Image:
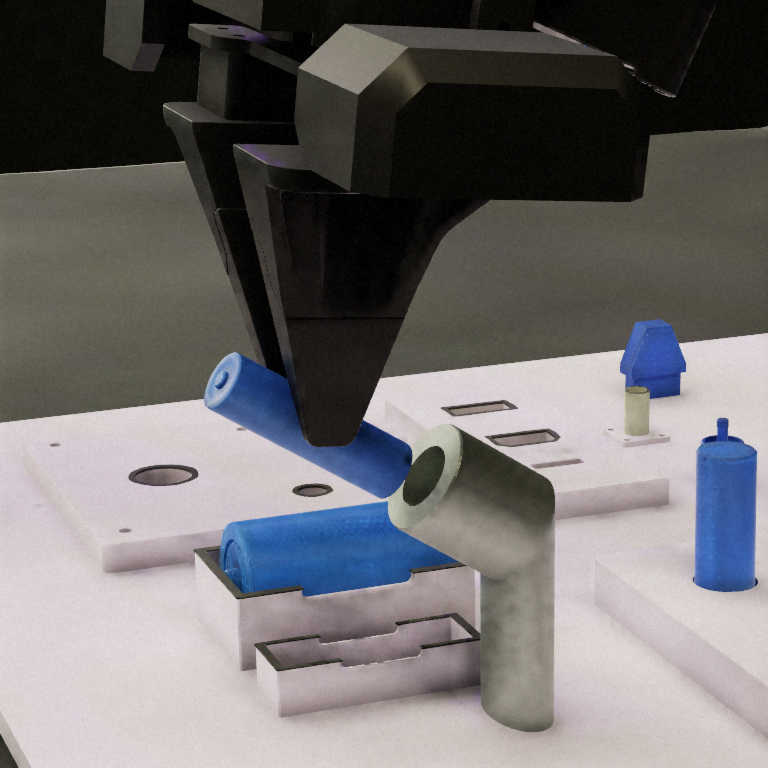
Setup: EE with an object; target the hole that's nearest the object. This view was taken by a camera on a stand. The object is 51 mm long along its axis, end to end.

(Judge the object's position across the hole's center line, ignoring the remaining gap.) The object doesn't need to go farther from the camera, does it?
No, it doesn't.

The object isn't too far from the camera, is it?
Yes, it is.

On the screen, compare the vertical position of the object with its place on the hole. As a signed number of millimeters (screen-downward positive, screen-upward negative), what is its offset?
+2 mm

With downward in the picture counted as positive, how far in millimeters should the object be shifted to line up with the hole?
-2 mm

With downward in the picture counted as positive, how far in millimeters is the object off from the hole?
+2 mm
